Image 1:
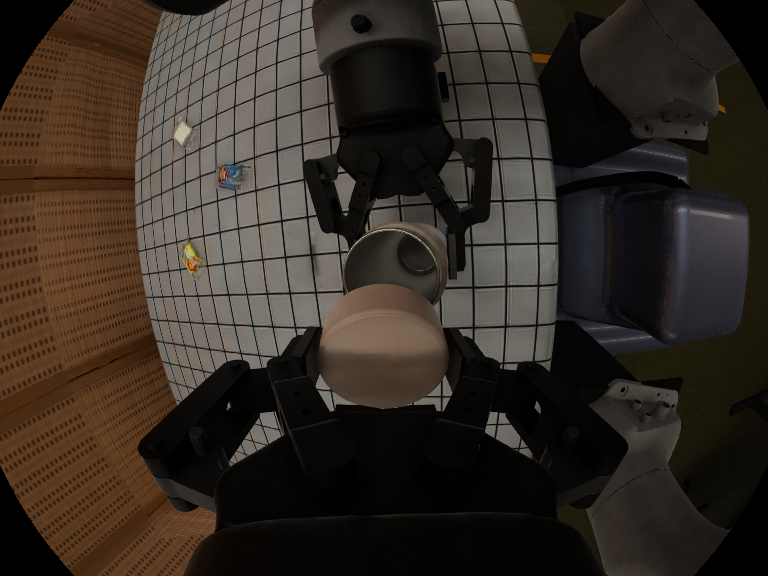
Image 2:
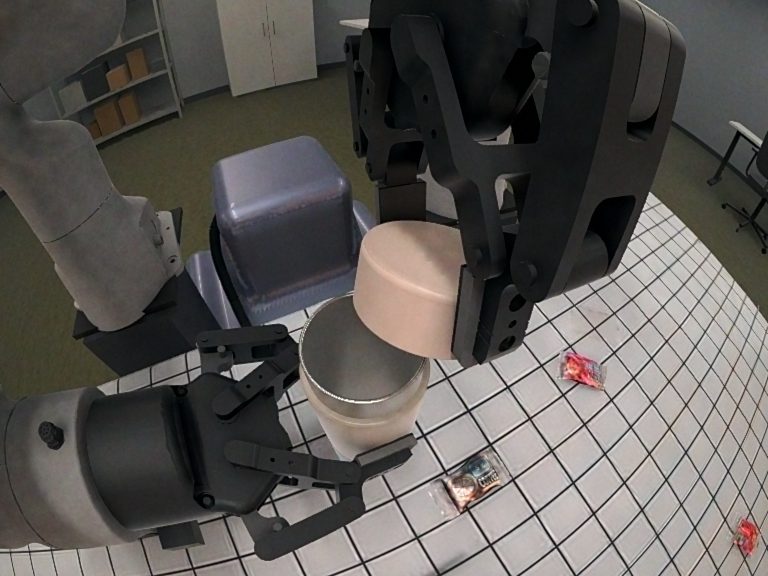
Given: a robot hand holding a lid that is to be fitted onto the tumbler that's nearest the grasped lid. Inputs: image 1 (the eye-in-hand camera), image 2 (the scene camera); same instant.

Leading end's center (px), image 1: (382, 335)
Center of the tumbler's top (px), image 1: (389, 278)
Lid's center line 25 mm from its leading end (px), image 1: (383, 367)
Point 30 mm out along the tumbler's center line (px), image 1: (375, 290)
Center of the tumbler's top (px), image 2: (362, 341)
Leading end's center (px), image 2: (428, 307)
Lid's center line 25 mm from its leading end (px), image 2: (444, 254)
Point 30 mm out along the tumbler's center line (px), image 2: (360, 299)
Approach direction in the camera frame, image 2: [-0.02, 0.63, 0.77]
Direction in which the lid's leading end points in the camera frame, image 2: [-0.18, 0.83, 0.52]
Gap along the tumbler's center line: 12.0 mm
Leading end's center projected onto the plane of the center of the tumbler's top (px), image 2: (425, 322)
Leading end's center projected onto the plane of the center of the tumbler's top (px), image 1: (387, 328)
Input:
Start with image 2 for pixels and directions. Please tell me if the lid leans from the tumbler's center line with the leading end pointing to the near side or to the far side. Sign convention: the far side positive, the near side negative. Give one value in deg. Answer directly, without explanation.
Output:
-19
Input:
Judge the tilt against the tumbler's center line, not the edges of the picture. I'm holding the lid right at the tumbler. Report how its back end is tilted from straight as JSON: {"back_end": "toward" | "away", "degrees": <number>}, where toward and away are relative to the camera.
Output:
{"back_end": "away", "degrees": 19}
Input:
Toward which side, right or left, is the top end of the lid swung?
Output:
right
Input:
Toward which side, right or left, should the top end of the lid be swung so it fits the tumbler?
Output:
left
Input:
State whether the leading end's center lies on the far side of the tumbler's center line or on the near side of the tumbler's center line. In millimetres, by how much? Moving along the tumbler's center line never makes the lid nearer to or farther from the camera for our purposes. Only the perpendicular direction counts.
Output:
Far side, 12.4 mm
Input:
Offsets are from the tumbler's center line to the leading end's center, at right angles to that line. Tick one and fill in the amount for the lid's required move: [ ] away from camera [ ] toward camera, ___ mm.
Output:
Toward camera, 12.4 mm
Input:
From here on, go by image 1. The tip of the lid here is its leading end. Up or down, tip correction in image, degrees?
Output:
Down 15°
